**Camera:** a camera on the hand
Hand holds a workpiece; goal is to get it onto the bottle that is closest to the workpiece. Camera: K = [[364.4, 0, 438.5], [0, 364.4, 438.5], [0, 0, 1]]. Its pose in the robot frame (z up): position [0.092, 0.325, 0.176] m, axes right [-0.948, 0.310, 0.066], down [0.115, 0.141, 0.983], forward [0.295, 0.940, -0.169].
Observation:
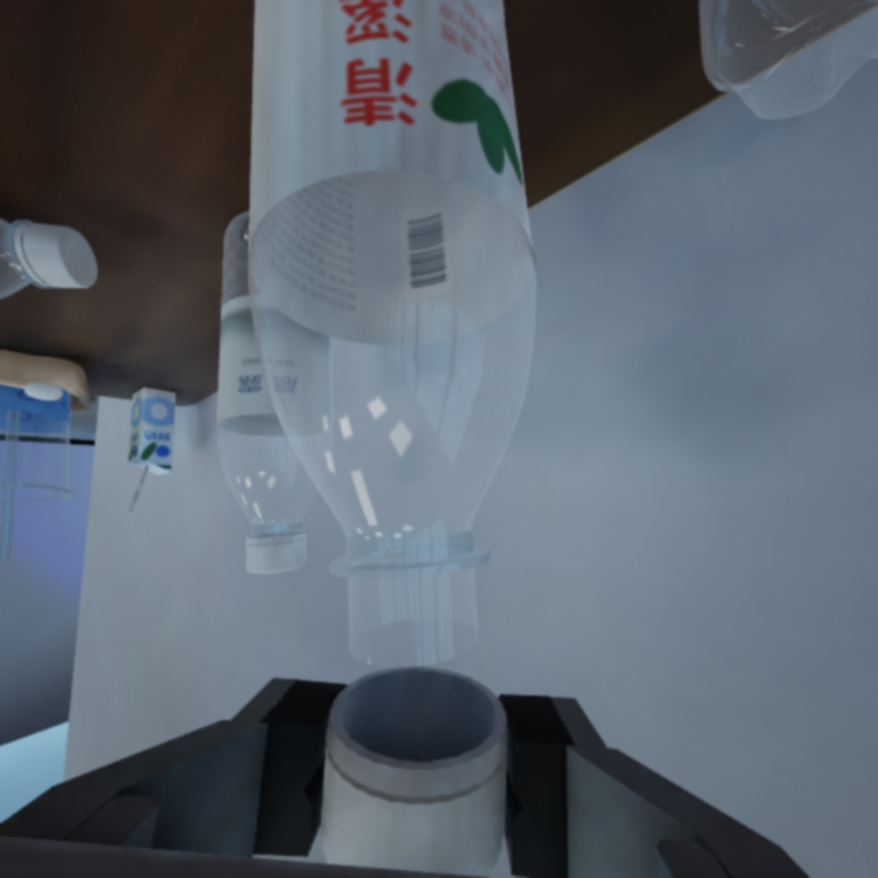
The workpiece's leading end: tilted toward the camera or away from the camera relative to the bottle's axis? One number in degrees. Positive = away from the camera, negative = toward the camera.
-1.2
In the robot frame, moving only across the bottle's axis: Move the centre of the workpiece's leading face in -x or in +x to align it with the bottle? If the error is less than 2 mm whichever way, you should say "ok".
+x
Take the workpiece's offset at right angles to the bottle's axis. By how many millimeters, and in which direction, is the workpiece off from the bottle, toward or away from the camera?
7.9 mm toward the camera
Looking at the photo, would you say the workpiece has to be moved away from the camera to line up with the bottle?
Yes
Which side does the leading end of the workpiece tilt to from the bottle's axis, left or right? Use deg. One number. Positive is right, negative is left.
6.6
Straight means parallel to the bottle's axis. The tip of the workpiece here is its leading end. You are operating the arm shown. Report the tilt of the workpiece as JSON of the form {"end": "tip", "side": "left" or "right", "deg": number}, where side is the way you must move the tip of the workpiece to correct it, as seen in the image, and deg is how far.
{"end": "tip", "side": "left", "deg": 6.6}
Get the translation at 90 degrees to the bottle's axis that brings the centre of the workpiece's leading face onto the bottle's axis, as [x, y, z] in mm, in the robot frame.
[3.1, 7.2, 0.0]
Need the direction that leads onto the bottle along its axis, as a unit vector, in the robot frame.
[0.00, 0.00, -1.00]
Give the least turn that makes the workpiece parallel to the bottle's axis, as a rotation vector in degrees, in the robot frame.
[-1, -7, 0]
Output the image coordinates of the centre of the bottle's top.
(411, 564)
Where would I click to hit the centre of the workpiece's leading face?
(419, 706)
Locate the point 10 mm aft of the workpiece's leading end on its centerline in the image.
(415, 769)
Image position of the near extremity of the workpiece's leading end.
(422, 771)
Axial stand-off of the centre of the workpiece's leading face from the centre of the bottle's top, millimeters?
23.0 mm
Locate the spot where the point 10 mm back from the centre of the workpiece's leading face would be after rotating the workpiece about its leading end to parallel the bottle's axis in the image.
(422, 770)
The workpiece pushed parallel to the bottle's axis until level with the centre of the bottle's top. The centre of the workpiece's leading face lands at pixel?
(412, 571)
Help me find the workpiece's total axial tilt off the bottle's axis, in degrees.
6.7
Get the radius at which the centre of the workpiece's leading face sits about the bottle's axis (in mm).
7.9
